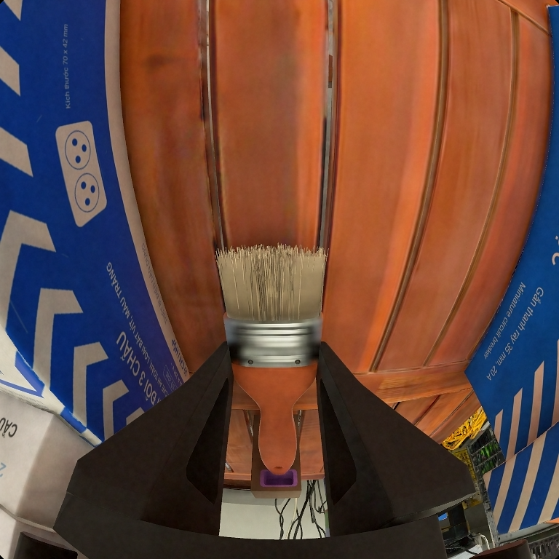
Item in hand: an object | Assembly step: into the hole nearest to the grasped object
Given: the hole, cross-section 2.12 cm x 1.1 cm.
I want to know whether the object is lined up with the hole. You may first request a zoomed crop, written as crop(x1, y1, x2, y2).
crop(230, 420, 330, 520)
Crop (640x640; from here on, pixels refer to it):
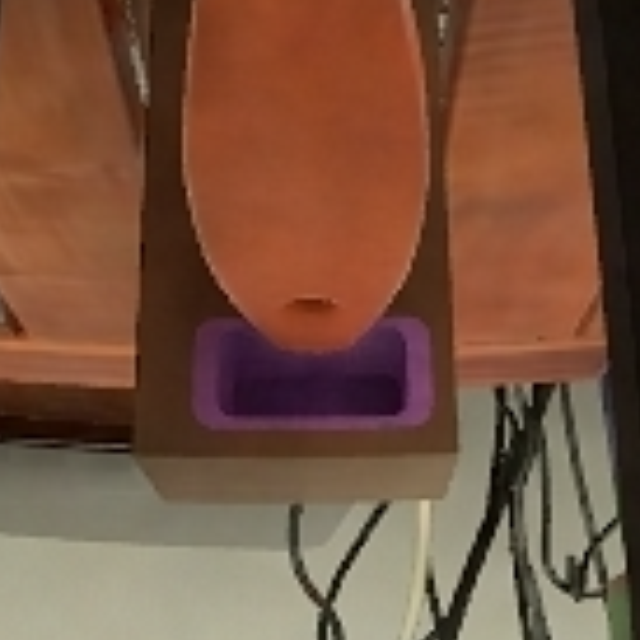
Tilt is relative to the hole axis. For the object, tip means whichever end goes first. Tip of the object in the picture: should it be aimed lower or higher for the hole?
higher
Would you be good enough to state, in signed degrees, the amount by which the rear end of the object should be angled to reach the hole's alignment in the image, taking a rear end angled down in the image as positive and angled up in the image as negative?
+9°
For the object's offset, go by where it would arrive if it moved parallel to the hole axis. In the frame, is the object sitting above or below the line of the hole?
Above
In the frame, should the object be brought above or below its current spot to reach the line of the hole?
Below
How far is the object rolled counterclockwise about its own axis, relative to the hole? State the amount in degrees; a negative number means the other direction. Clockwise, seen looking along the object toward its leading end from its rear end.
-1
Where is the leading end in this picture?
(314, 327)
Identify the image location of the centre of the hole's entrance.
(312, 373)
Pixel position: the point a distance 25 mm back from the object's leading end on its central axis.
(310, 236)
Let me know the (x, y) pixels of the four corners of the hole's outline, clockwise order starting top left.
(217, 329), (406, 327), (409, 415), (216, 417)
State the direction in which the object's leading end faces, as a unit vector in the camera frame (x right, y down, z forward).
[0.01, 0.89, 0.45]
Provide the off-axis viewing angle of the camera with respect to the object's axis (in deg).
23
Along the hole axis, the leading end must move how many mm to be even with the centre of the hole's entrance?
Hard to tell when looking along the axis: roughly 3 to 25 mm. A look from the side would settle it.
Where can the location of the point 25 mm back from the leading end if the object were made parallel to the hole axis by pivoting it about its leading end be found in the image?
(309, 269)
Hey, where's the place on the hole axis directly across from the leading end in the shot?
(311, 362)
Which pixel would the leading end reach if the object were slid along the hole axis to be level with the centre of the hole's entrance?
(315, 339)
